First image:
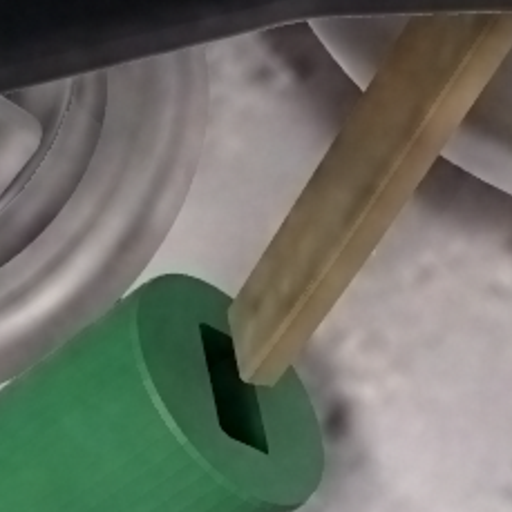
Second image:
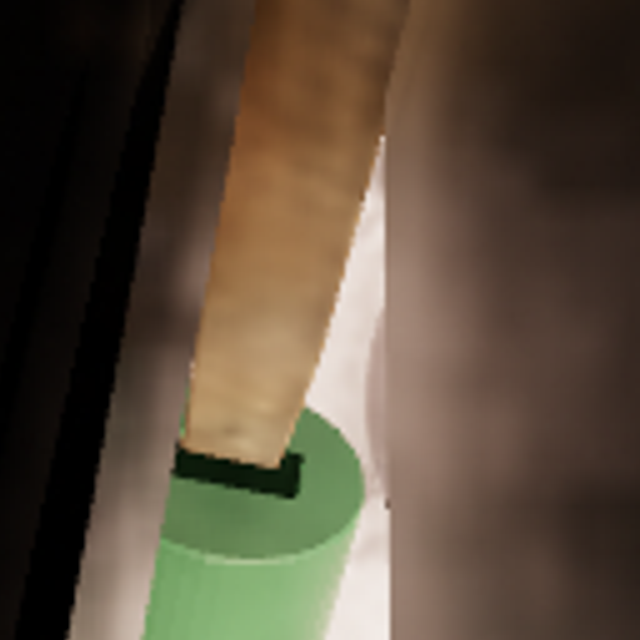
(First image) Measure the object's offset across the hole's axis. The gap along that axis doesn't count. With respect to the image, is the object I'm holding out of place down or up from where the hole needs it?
up
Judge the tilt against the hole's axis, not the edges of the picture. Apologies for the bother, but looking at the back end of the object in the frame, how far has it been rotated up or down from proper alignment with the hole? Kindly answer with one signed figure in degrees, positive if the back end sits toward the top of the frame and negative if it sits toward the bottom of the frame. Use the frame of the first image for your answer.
+15.5°
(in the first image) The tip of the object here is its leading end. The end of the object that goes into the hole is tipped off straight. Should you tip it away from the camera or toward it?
toward
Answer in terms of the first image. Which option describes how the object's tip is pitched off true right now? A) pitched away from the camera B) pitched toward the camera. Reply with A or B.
A
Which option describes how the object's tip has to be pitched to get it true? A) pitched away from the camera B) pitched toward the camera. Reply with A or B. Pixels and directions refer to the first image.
B
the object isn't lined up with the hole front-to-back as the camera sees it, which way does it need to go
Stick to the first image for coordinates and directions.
back, away from the camera
